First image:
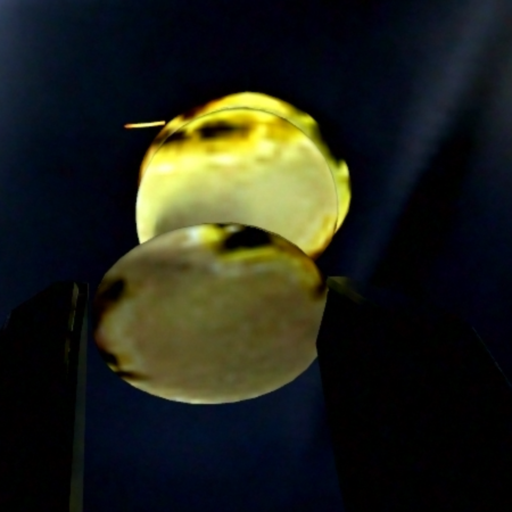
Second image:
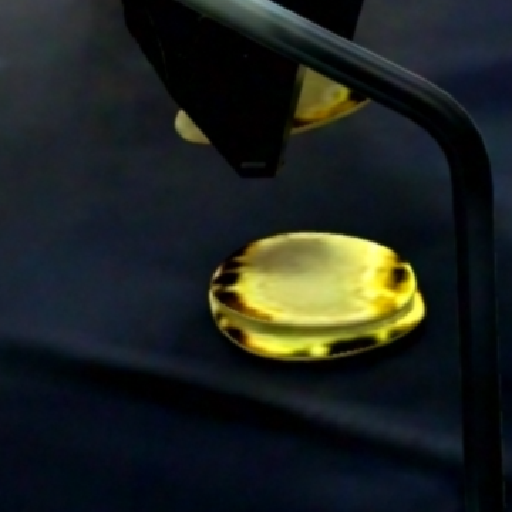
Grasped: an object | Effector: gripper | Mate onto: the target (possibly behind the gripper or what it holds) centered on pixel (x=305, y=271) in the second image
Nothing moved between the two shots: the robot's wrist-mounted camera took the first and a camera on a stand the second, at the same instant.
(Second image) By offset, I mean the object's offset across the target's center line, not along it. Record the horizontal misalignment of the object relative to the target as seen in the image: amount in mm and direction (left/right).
4 mm left
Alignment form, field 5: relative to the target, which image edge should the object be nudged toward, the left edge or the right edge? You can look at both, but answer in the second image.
Right edge
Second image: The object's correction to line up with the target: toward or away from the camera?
Toward
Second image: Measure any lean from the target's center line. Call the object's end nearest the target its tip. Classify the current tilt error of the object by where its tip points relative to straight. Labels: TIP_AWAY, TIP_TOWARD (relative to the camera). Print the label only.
TIP_TOWARD
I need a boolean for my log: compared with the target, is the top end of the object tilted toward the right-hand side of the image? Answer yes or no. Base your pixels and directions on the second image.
no
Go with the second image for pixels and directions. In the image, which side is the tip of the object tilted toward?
Right
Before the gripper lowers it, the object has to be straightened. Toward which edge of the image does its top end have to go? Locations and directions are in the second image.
Right
